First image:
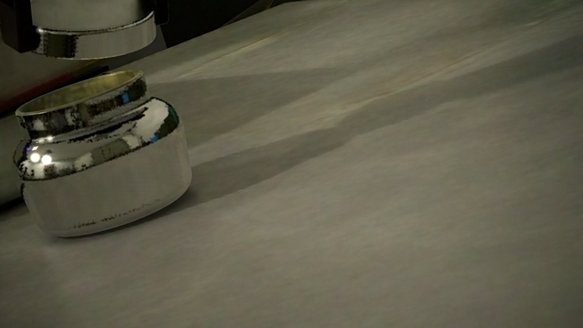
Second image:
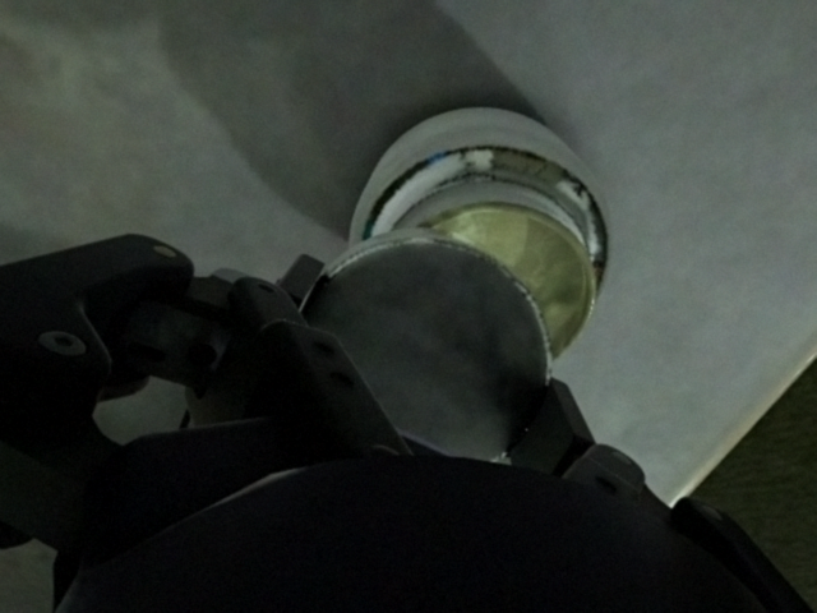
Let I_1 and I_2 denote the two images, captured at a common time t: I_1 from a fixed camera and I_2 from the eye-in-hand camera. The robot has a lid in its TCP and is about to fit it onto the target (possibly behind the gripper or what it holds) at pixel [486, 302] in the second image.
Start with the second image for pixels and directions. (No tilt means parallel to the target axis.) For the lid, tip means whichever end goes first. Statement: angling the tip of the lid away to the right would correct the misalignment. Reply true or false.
true
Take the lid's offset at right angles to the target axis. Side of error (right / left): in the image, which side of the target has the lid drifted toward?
Left
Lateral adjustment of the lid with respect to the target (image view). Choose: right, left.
Right
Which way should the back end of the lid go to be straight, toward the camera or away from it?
Away from the camera, by 19°.
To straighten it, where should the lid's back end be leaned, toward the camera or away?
It should be leaned away from the camera.
